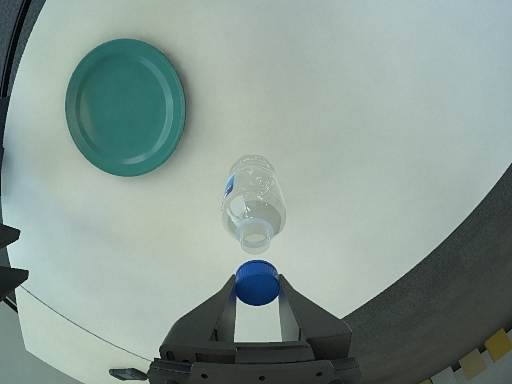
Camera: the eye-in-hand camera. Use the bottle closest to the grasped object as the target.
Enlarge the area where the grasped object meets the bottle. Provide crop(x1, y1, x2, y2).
crop(200, 220, 300, 320)
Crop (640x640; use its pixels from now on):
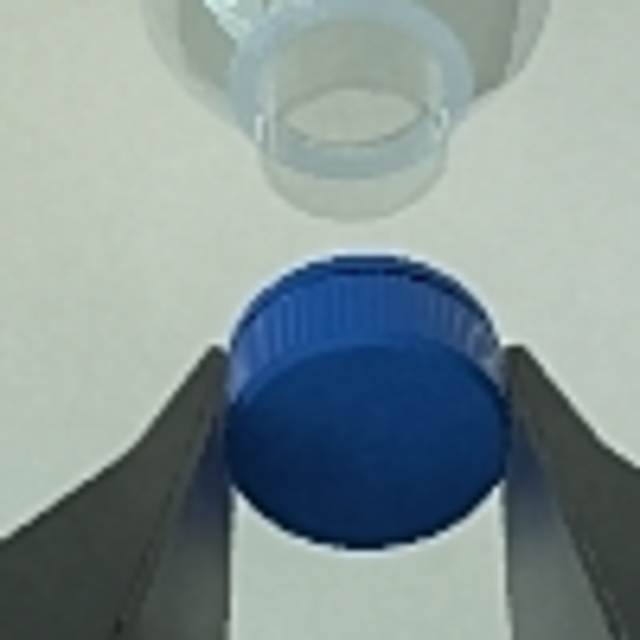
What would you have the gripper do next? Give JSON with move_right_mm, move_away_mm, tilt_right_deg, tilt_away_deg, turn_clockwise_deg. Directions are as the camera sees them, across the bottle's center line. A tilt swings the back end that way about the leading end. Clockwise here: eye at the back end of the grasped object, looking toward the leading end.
{"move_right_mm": 0.0, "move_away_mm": -3.2, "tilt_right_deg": -1, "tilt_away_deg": 12, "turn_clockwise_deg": 0}
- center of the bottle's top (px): (353, 152)
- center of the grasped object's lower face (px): (363, 366)
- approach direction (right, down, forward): [-0.03, -0.48, 0.88]
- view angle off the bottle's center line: 40.9°
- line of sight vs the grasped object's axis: 36.5°
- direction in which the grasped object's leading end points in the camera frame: [-0.03, -0.28, 0.96]
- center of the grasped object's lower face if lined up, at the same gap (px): (362, 347)
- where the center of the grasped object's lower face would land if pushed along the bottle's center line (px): (354, 172)
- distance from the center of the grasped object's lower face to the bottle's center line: 3.2 mm
